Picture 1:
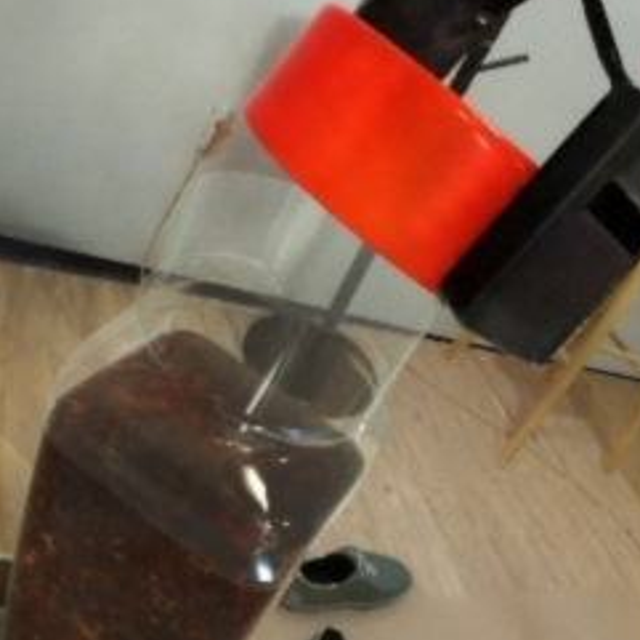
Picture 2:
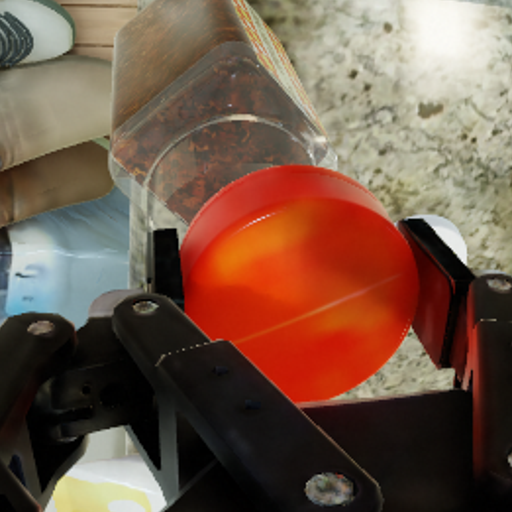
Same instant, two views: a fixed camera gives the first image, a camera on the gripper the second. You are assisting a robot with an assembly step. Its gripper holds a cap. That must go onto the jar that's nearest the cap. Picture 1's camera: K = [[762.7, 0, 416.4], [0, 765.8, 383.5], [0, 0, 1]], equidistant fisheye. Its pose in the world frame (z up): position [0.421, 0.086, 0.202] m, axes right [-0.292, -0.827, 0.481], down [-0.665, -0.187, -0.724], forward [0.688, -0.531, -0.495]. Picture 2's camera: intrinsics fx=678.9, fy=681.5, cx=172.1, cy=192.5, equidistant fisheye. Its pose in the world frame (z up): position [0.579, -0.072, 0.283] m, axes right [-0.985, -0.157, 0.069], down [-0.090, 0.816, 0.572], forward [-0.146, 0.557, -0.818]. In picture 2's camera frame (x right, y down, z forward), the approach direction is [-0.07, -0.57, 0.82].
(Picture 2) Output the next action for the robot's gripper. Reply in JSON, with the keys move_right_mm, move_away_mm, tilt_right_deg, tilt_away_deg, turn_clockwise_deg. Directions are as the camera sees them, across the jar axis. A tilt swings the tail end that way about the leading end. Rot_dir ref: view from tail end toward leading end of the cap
{"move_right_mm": -9.6, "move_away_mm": -0.2, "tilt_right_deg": -2, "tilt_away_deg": 14, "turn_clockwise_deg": 0}
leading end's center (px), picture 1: [381, 212]
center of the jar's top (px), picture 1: [313, 247]
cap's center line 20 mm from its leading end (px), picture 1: [460, 117]
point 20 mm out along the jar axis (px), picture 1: [364, 150]
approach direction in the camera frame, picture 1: [-0.48, 0.72, 0.49]
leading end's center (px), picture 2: [288, 268]
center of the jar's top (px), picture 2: [242, 242]
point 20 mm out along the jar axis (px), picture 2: [255, 294]
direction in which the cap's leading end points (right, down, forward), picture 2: [-0.03, -0.37, 0.93]
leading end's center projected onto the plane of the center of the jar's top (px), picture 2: [277, 233]
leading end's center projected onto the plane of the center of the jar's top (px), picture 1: [343, 280]
